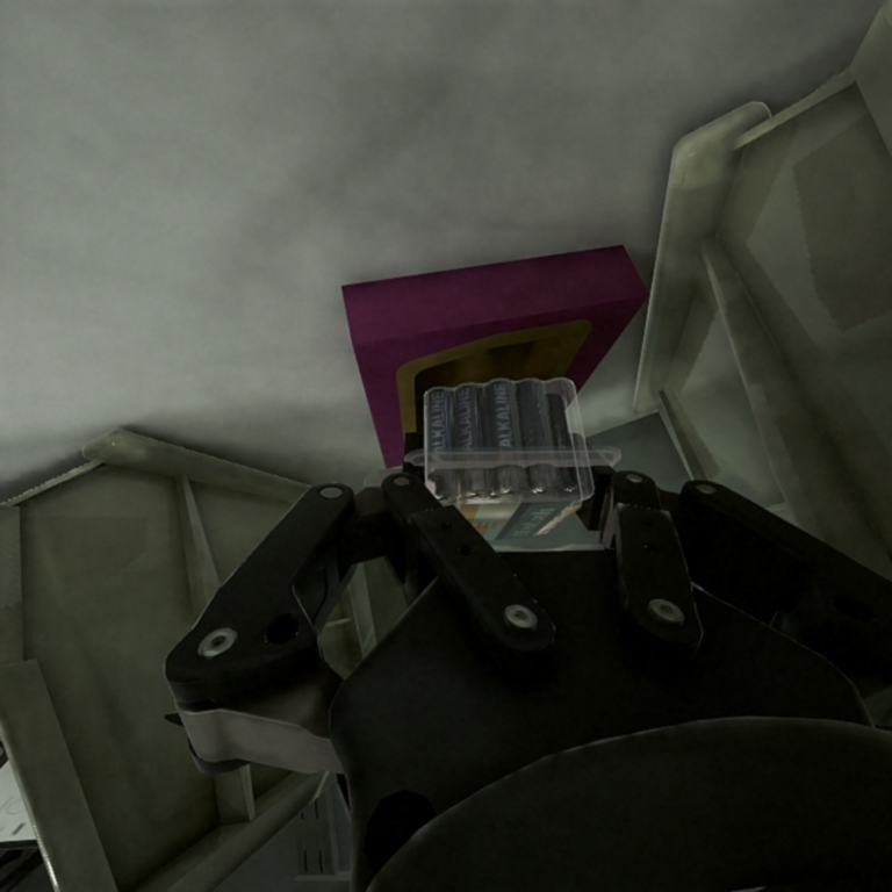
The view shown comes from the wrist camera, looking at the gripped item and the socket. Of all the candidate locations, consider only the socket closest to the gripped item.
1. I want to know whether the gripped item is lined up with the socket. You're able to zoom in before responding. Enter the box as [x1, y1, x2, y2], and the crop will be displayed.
[380, 240, 690, 550]
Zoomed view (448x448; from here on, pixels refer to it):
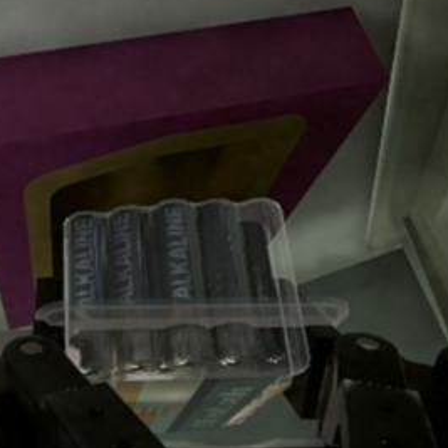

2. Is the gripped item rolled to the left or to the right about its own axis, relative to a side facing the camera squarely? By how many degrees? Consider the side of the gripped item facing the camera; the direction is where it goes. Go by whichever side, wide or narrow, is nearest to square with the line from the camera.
Right, 9°

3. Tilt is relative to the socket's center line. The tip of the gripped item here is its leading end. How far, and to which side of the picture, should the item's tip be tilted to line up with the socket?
11° to the left

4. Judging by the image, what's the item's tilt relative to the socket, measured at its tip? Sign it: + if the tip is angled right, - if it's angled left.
11°

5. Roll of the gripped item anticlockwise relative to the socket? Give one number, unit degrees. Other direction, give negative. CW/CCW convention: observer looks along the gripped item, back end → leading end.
+1

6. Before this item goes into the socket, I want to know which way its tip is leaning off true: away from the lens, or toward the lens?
Away from the lens

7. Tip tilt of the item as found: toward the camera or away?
As found, the tip is tilted 6° away from the camera.
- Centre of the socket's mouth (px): (148, 223)
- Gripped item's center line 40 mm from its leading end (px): (169, 392)
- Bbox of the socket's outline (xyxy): [50, 140, 271, 284]
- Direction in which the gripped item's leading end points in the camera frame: [-0.03, -0.91, 0.41]
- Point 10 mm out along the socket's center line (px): (157, 252)
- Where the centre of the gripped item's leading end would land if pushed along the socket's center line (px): (147, 222)
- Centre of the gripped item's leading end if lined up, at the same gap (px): (159, 259)
